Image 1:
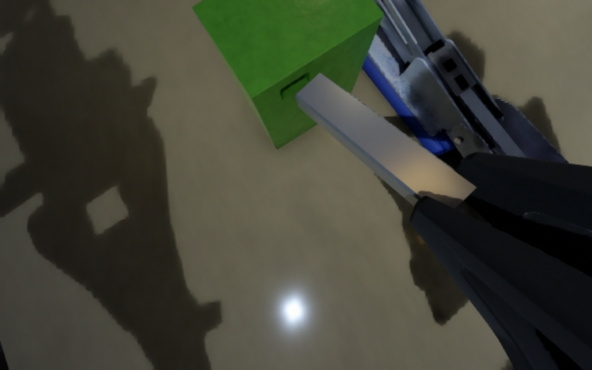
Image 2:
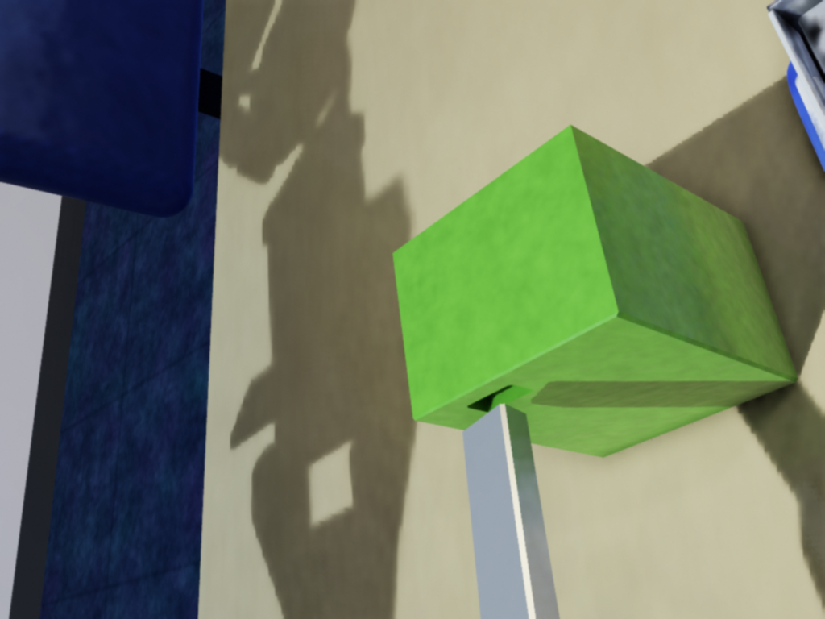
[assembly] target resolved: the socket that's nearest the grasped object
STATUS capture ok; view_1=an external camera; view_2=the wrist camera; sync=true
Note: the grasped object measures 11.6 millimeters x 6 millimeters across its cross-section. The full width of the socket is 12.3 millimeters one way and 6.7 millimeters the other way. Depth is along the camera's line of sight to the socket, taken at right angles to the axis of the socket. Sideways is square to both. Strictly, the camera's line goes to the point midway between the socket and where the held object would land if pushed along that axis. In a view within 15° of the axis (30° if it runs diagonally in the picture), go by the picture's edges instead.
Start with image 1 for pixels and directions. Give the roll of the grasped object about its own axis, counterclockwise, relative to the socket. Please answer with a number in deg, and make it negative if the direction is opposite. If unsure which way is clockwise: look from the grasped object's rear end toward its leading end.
+1

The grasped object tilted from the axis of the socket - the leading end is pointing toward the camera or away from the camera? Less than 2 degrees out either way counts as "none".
away

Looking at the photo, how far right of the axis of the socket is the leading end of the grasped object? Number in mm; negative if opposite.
+3.2

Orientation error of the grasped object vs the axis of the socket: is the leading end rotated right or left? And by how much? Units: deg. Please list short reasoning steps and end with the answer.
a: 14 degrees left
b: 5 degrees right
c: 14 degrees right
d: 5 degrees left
Leading end at (309, 89)
50 mm back along its center line: (443, 196)
If it were straight, that would be at (398, 219)
The difference has a component of 45.8 px right
At about 3.92 px/mm, that's 45.8 / 3.92 = 11.7 mm
Its rear end leans asin(11.7 / 50) = 14° that way, so its leading end points left
Final answer: a

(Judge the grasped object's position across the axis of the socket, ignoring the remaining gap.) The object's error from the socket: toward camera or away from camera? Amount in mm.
Toward camera, 4.4 mm.

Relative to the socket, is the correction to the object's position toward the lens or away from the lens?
Away from the lens
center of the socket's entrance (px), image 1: (295, 86)
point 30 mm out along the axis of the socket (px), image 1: (341, 154)
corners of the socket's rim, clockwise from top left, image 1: (279, 90), (309, 71), (309, 82), (281, 100)
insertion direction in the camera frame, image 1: [-0.54, -0.84, 0.11]
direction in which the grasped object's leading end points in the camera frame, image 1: [-0.64, -0.68, 0.34]
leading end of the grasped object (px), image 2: (492, 424)
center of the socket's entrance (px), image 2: (499, 398)
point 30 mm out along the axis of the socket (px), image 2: (526, 556)
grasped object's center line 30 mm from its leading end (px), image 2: (512, 575)
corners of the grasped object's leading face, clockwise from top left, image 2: (460, 433), (501, 402), (526, 413), (484, 444)
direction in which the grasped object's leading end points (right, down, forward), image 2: [-0.04, -0.71, 0.70]
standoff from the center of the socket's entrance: 6.6 mm
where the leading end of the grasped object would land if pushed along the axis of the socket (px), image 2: (487, 390)
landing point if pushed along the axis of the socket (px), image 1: (298, 74)

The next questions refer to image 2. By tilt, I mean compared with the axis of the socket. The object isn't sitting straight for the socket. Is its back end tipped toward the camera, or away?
Toward

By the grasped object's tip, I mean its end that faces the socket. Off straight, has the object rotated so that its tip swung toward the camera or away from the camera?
Away from the camera
